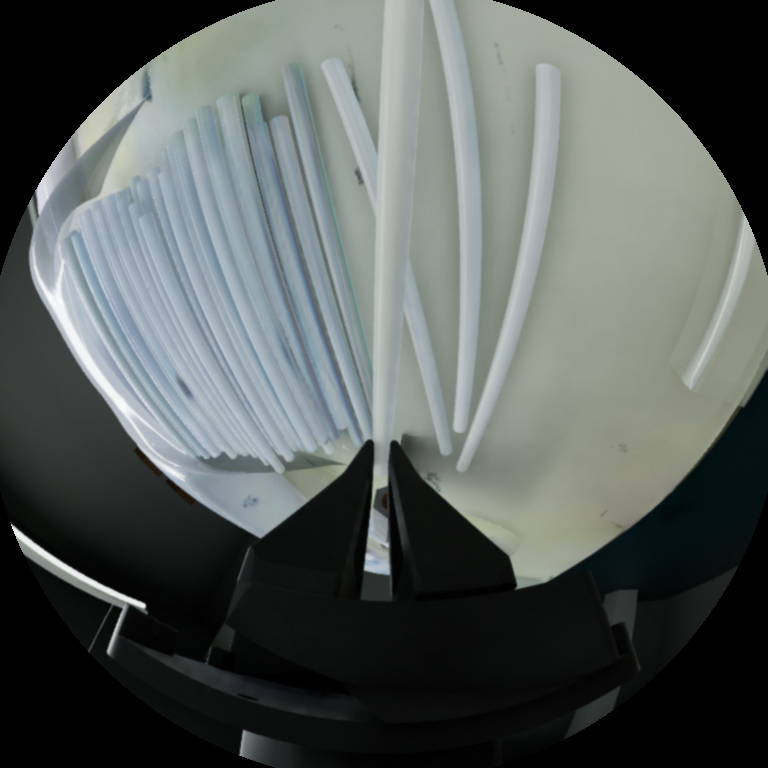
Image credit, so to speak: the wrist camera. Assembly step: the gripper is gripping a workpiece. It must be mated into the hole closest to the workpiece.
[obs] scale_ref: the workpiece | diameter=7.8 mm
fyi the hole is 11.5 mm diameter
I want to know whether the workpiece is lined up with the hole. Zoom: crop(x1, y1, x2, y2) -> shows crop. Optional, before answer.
crop(320, 440, 430, 550)
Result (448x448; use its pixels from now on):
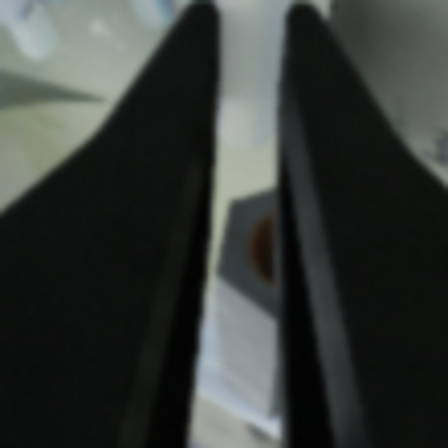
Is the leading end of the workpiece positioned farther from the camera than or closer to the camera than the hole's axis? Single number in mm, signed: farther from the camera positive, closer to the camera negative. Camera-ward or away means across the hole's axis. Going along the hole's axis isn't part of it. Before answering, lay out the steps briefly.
Leading end at (246, 122), hole at (293, 248)
Gap along the axis ≈ 26.2 mm
Pushed straight in, it lands at (244, 209)
Its miss has a component of 36.1 px farther from the camera
Scale that way ≈ 6.55 px/mm
Offset = 36.1 / 6.55 = 5.5 mm
Answer: 5.5
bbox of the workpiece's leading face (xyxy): [214, 95, 278, 151]
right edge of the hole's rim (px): (335, 250)
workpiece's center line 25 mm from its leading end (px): (252, 8)
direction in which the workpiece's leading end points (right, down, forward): [-0.04, 0.71, 0.70]
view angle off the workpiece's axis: 28 degrees
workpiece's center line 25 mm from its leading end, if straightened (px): (248, 8)
